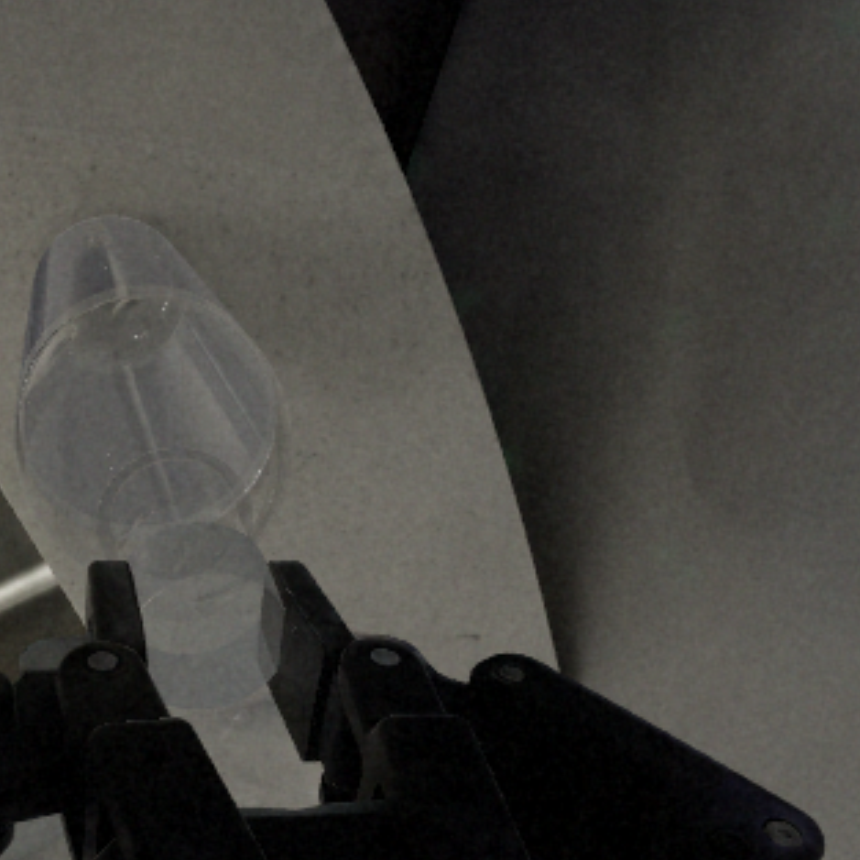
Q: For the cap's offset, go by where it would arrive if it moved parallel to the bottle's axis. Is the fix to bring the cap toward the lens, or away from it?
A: Toward the lens, 3.5 mm.
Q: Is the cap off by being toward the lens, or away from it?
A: Away from the lens, 3.5 mm.
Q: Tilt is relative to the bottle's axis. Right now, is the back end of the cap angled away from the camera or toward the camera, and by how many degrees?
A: Away from the camera, 3.6 degrees
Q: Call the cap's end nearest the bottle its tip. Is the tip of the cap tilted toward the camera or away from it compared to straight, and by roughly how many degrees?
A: Toward the camera, 3.6°
